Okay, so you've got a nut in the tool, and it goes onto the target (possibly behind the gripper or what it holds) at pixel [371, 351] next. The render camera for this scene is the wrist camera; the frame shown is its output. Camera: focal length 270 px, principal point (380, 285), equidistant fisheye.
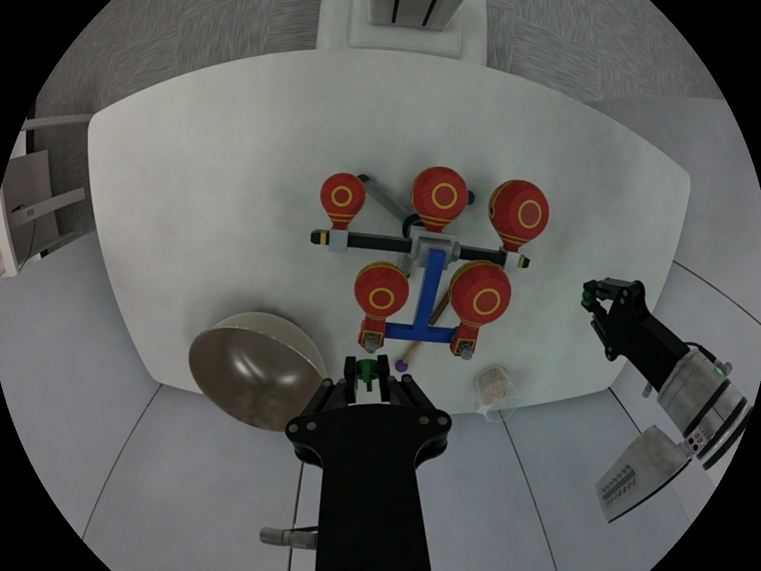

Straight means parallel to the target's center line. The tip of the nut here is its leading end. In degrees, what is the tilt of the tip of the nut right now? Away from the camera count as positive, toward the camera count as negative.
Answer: -26°

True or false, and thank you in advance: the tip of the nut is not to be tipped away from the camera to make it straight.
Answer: False
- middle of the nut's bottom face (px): (367, 362)
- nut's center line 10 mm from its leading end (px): (367, 375)
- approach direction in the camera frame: [-0.03, -0.45, 0.89]
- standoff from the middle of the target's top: 13.1 mm
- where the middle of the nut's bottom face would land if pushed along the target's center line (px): (367, 351)
